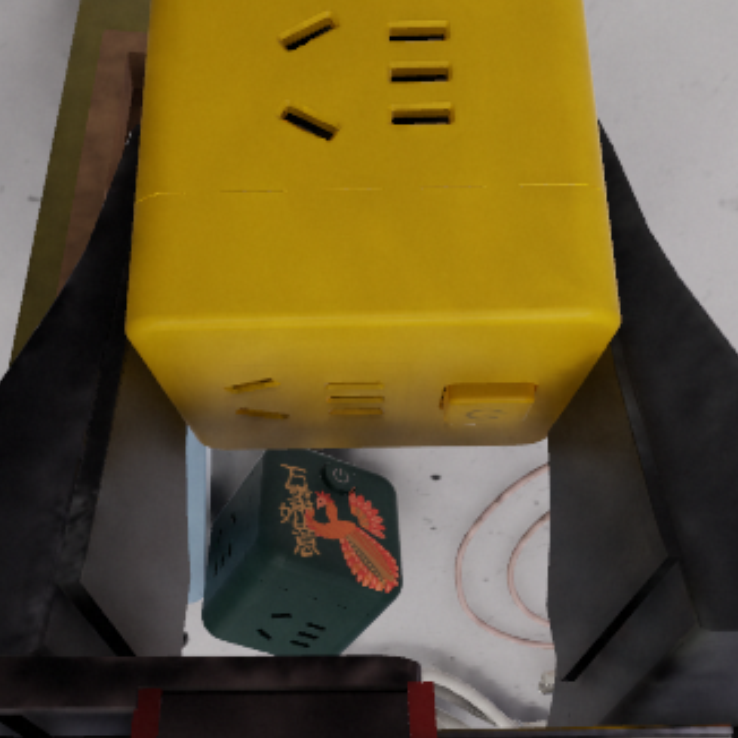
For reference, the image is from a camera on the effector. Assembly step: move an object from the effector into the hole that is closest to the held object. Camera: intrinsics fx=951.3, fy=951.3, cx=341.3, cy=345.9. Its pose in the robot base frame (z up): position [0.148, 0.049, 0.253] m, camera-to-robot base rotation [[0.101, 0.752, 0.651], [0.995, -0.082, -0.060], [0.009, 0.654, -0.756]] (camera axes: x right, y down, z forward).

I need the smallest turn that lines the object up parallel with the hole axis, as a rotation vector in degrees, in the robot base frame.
[-4, -5, -7]
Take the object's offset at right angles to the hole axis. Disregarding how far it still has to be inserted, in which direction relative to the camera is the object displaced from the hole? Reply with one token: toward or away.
toward
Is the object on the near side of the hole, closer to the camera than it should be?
Yes
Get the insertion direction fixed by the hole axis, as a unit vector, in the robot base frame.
[0.90, -0.18, -0.39]
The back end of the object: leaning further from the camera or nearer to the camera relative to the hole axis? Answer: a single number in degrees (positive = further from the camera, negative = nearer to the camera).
-6
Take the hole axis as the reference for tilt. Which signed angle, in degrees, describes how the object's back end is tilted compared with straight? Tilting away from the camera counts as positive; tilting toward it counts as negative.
-6°
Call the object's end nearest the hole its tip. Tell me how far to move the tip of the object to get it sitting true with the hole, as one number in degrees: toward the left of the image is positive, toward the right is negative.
7°
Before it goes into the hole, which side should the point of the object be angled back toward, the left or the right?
It should be angled back toward the left.
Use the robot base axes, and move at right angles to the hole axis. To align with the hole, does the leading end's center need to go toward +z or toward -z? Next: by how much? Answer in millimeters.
30 mm -z
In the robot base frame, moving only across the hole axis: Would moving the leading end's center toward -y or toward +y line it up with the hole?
-y
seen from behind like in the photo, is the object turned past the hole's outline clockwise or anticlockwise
anticlockwise
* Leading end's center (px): x=369, y=296
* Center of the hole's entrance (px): x=261, y=175
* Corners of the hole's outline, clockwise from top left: x=127, y=51, x=407, y=75, x=410, y=313, x=89, y=292
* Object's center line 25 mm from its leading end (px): x=368, y=234
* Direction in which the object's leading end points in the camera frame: [0.03, 0.35, 0.94]
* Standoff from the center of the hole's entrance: 11 mm
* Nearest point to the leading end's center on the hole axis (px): x=262, y=142
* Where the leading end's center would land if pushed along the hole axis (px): x=363, y=323
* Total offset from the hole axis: 40 mm
